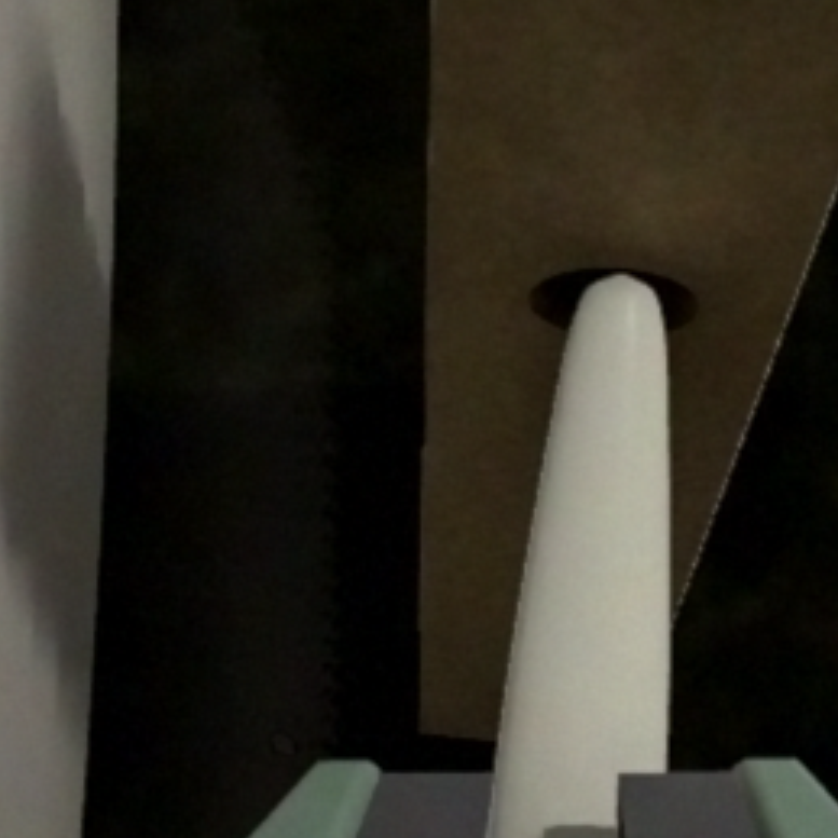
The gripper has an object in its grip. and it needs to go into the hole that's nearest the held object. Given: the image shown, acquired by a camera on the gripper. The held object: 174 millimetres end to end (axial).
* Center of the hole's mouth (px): (613, 304)
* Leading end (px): (621, 279)
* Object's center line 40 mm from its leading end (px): (581, 751)
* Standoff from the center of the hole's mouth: 2 mm
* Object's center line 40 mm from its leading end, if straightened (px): (580, 766)
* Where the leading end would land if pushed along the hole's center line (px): (623, 256)

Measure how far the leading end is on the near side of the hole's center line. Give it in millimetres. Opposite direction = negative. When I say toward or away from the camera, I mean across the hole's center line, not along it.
6

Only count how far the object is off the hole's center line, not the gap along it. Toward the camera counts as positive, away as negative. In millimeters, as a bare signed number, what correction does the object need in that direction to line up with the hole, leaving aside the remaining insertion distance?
-6

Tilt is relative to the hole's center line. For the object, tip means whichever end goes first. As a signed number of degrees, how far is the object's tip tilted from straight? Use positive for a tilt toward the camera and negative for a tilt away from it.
-4°

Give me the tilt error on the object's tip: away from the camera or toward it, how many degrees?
Away from the camera, 4°
